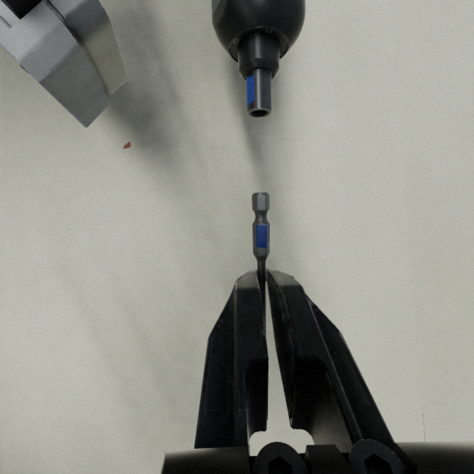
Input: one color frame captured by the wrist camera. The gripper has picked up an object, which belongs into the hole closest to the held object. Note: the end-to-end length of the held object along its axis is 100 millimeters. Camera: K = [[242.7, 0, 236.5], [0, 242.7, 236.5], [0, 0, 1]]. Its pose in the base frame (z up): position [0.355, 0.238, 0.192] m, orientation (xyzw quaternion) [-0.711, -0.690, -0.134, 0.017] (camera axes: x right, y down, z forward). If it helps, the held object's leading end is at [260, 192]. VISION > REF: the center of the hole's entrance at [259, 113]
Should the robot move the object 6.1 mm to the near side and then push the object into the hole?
No. That move goes the wrong way. Tilt the object's back end 4° to the near side, pivoting on its leading end. Move the object 6.1 mm to the far side. Then slide it straight in.
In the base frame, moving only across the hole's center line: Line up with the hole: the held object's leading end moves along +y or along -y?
+y
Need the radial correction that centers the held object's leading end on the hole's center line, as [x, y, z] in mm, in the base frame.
[0.3, 1.6, -5.9]
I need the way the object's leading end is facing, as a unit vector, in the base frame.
[-1.00, -0.03, 0.03]
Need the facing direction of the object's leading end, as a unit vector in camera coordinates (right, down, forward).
[-0.03, -0.98, -0.20]
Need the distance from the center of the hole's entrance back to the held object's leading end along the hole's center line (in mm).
32.5 mm
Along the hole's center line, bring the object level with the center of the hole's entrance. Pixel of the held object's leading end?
[259, 107]
